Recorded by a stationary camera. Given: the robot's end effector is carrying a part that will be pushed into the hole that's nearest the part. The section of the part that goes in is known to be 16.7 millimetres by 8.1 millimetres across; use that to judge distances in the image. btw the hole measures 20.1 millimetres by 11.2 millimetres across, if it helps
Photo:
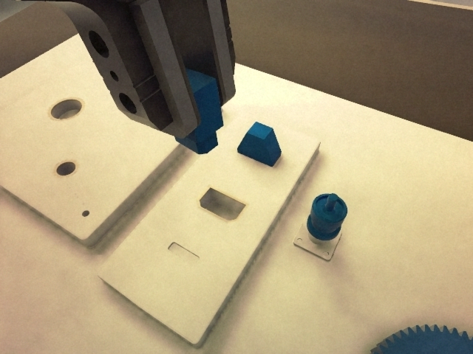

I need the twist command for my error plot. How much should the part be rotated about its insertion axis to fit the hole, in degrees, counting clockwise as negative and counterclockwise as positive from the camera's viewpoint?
11°
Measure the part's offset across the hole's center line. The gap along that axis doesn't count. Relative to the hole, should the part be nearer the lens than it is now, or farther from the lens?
Nearer
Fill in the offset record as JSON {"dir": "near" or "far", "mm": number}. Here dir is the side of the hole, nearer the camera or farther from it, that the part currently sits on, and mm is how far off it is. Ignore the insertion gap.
{"dir": "far", "mm": 2.8}
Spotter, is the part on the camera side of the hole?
No
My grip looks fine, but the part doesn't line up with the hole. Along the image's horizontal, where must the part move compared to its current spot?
To the right of it.
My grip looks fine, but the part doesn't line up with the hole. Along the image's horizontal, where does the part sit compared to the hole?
To the left of it.
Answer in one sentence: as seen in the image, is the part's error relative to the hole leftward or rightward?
Its error is leftward.
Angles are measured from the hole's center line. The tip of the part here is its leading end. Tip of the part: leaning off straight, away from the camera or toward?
Toward
